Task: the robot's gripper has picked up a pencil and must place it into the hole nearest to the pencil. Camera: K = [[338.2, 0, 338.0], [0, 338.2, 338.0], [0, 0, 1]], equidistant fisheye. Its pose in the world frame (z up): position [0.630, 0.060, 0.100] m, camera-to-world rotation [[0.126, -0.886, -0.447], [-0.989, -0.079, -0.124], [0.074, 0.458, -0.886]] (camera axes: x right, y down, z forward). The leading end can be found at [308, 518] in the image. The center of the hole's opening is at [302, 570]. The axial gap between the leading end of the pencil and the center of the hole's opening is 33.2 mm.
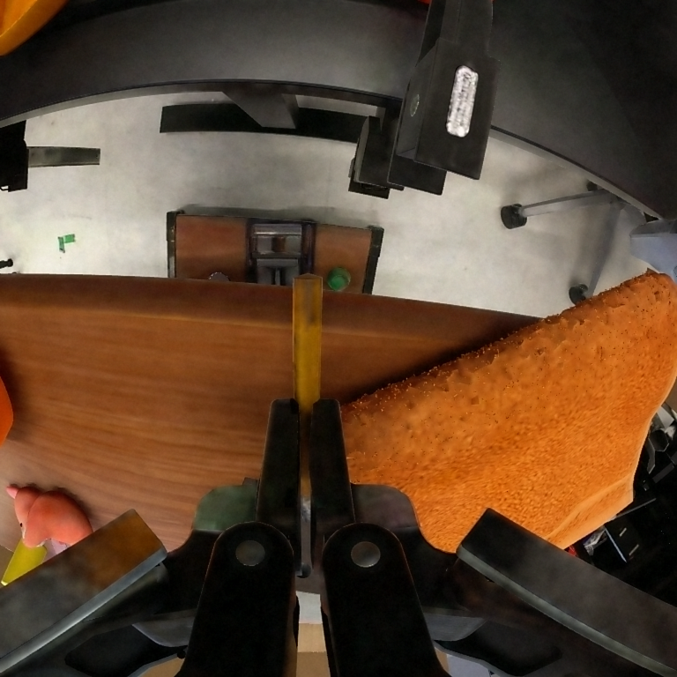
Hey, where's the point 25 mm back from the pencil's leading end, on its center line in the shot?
[307, 456]
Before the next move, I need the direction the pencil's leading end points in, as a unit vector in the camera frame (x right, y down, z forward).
[-0.04, 0.95, 0.30]
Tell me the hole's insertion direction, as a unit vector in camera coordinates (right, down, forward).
[-0.13, 0.89, 0.45]
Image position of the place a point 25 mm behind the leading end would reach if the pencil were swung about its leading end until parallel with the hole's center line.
[314, 467]
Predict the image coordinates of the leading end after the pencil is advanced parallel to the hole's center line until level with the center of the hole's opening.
[302, 562]
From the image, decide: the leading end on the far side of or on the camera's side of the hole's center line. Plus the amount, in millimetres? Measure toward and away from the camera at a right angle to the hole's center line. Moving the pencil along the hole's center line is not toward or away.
3.5 mm to the far side
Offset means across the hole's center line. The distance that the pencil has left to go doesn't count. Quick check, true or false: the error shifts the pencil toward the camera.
False
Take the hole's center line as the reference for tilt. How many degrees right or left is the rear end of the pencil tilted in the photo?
5.5° left.
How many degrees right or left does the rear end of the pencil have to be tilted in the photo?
5.5° right.
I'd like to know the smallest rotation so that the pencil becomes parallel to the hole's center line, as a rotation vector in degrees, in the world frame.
[0, -10, -4]
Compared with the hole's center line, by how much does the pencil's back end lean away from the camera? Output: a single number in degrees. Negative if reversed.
9.2
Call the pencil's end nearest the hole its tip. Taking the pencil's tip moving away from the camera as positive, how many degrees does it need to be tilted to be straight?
9.2°
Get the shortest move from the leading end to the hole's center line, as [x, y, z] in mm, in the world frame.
[0.0, 0.2, 3.5]
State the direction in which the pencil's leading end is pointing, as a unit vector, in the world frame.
[-0.98, -0.08, 0.17]
